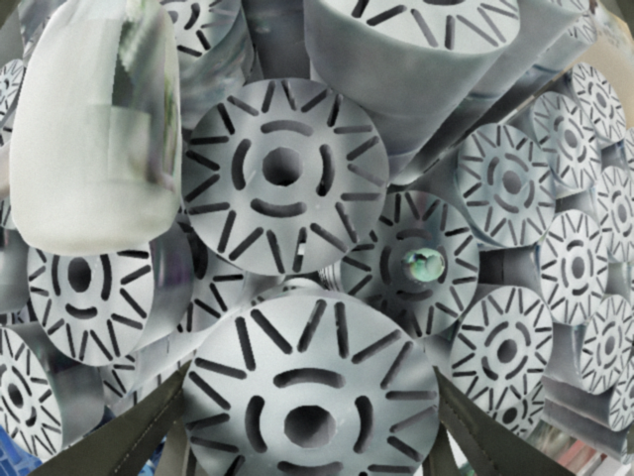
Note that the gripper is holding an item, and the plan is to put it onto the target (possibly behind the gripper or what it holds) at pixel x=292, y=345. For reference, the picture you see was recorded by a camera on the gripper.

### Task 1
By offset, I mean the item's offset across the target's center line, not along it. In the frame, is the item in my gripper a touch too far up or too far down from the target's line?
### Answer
up

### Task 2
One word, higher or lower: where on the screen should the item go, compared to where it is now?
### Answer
lower

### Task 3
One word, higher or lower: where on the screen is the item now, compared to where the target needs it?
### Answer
higher

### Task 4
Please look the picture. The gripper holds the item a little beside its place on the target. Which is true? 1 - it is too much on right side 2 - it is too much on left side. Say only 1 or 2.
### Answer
1

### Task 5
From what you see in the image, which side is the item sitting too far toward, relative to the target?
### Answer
The right
